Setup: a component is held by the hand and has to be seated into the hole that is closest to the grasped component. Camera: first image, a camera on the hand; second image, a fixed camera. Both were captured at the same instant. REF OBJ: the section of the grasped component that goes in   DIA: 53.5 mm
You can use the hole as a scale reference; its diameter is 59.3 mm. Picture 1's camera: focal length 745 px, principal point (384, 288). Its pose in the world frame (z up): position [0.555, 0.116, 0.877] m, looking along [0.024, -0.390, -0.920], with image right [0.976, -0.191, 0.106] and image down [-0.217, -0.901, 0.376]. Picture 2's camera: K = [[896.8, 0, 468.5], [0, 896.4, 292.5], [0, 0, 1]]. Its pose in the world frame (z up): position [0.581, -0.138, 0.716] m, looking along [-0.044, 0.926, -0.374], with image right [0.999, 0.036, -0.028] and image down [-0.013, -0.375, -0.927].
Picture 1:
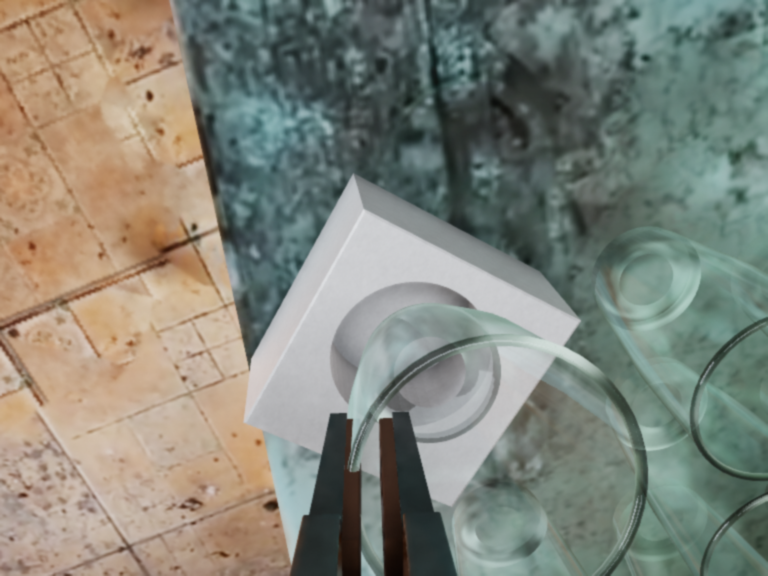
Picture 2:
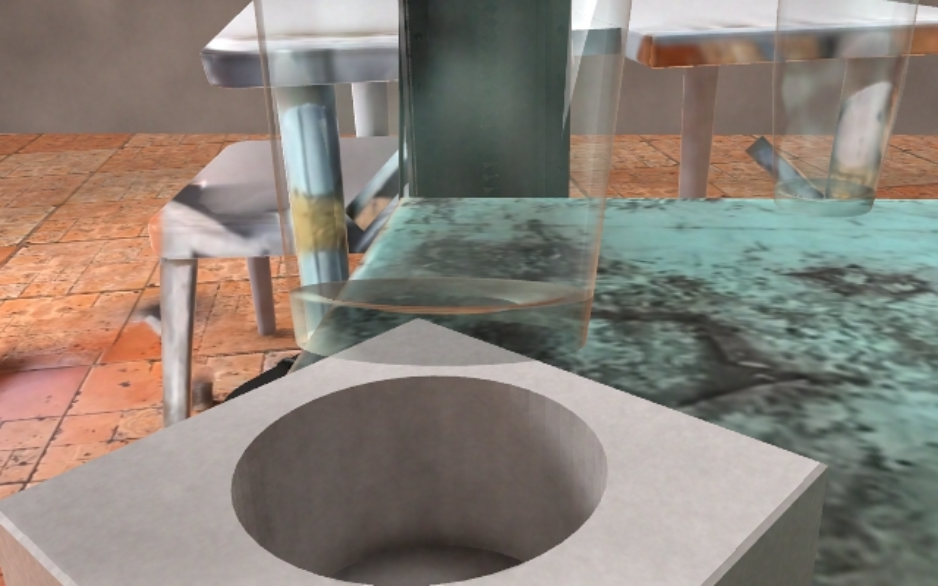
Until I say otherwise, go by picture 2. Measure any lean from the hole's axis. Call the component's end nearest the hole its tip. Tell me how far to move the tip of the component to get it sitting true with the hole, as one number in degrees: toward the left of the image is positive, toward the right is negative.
-3.4°
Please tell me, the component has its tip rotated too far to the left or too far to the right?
Too far to the left.
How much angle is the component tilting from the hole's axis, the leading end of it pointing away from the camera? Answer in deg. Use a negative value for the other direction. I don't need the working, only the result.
-15.2
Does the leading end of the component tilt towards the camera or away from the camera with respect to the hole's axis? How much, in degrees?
towards, 15.2°
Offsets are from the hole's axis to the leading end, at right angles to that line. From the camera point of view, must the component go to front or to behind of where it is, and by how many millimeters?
To front, 4.5 mm
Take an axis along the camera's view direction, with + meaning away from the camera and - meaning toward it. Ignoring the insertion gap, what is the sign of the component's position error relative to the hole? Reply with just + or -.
+
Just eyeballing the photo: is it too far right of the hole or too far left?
It's too far right.
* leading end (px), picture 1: (427, 368)
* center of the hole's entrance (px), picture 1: (411, 357)
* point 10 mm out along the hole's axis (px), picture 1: (415, 370)
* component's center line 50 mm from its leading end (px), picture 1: (453, 409)
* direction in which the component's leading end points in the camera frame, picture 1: [-0.08, -0.11, 0.99]
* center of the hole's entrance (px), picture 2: (420, 460)
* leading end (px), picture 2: (441, 339)
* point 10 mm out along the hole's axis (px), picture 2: (417, 406)
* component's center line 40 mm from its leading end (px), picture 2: (444, 80)
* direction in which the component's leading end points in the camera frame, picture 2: [-0.02, 0.99, 0.11]
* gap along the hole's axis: 0.0191 m
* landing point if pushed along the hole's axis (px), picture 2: (445, 444)
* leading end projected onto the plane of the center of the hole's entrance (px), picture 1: (419, 343)
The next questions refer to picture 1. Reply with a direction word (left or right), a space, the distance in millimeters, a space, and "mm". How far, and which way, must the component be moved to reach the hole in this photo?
left 4.2 mm
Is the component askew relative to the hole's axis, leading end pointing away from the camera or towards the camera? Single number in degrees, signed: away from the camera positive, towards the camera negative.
15.2
